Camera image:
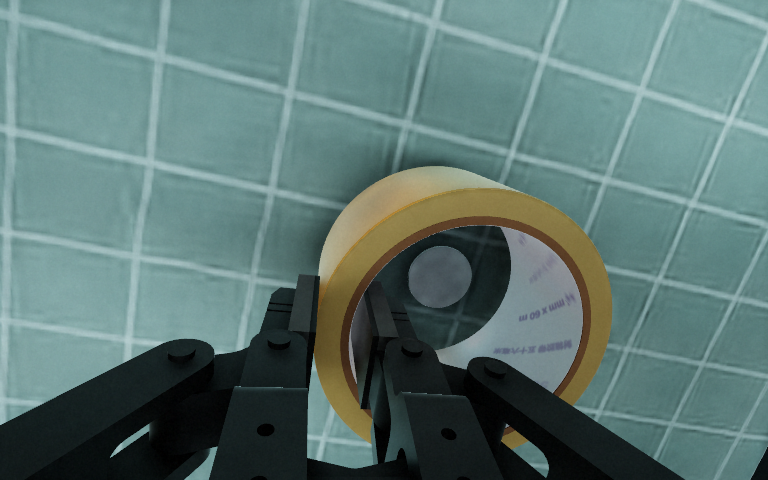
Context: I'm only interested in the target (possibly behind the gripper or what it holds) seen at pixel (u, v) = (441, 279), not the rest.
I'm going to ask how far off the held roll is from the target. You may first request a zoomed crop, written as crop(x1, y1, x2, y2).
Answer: crop(290, 70, 630, 410)
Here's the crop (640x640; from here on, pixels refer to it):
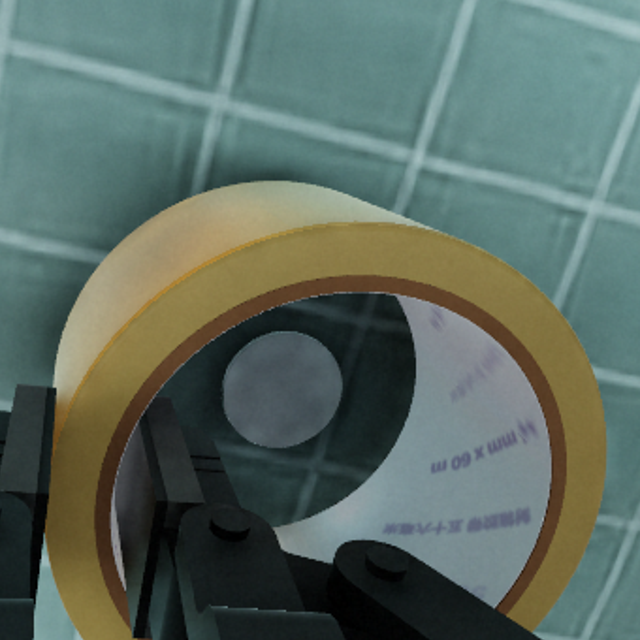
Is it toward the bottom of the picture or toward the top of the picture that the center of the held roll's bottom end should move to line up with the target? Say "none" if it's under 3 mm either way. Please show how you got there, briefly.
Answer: Leading end at [262, 388], target at [285, 394]
Gap along the axis ≈ 0.4 mm
Pushed straight on, it lands at [261, 387]
Its miss has a component of 8.8 px toward the top of the picture
Scale that way ≈ 4.04 px/mm
Offset = 8.8 / 4.04 = 2.2 mm
=> none
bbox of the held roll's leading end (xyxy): [53, 180, 457, 566]
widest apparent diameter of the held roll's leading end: 412 px
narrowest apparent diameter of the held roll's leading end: 375 px
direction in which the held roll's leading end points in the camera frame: [-0.12, -0.29, 0.95]
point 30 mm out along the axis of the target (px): [326, 452]
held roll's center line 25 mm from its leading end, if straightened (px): [291, 433]
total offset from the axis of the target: 6.2 mm
